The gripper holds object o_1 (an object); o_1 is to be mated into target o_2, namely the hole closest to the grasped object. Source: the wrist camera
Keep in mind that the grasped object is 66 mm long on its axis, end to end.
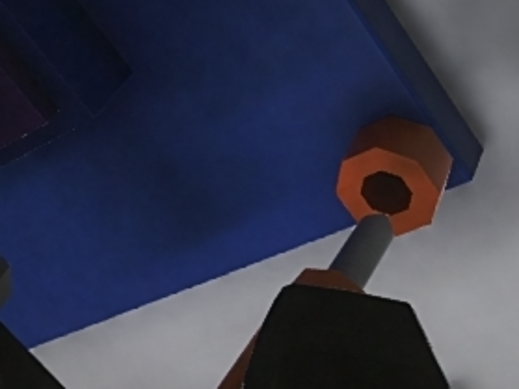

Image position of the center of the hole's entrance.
[386, 193]
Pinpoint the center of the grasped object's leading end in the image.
[382, 220]
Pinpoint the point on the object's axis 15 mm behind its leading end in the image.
[355, 262]
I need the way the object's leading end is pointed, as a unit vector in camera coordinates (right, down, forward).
[0.34, -0.48, 0.81]
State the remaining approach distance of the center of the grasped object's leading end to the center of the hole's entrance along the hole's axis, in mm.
13 mm
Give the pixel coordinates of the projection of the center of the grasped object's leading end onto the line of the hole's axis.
[367, 233]
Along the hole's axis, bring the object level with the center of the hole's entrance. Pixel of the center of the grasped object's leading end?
[400, 180]
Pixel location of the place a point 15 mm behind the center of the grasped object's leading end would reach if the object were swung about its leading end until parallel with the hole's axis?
[359, 272]
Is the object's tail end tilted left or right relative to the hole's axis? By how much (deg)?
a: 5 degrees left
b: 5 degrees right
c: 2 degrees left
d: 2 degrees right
a
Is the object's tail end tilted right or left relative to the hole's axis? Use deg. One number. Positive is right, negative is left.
-5
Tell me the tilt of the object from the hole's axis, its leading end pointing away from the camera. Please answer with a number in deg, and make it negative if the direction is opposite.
6
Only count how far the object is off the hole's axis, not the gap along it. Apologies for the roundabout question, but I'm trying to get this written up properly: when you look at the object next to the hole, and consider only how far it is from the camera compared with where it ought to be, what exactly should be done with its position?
Move it farther from the camera
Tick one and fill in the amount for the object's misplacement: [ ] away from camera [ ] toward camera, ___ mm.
Toward camera, 4 mm
